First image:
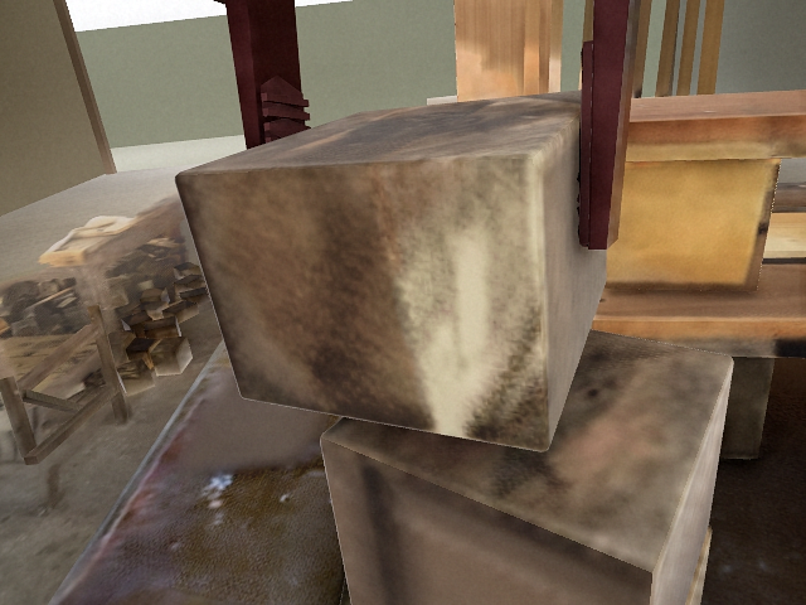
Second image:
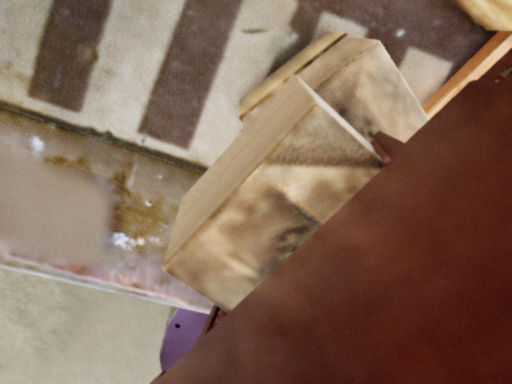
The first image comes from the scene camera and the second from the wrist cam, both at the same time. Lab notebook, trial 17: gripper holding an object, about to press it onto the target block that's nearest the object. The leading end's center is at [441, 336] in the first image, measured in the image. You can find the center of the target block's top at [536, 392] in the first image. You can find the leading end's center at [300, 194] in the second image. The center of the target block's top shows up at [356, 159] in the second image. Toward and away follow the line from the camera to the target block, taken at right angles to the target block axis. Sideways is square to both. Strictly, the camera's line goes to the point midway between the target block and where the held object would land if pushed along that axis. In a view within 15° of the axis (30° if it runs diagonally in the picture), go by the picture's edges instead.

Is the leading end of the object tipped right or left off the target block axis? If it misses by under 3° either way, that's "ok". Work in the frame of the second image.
ok

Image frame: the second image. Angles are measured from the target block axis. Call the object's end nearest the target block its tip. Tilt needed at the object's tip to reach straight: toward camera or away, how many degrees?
Away, 2°

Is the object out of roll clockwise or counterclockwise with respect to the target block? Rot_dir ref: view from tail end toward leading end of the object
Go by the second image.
Counterclockwise

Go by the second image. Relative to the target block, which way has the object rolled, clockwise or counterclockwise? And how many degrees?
11° counterclockwise

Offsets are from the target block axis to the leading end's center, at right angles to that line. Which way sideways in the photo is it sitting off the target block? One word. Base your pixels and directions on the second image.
left

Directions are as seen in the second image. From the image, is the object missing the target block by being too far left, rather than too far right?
Yes
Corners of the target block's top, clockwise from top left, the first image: [315, 435], [479, 305], [735, 354], [655, 574]
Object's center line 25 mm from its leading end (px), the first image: [431, 260]
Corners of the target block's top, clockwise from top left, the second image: [242, 144], [379, 38], [464, 173], [337, 259]
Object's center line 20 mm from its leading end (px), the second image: [305, 212]
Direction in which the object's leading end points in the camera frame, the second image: [-0.04, -0.41, 0.91]
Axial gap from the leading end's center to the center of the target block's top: 6.9 mm
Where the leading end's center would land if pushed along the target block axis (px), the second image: [298, 189]
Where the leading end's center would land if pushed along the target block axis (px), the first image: [442, 356]

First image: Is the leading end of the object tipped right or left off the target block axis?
Right

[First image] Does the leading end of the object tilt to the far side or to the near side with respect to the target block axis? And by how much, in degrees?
1° to the far side

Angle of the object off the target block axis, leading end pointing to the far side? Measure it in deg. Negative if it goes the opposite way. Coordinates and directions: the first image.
1
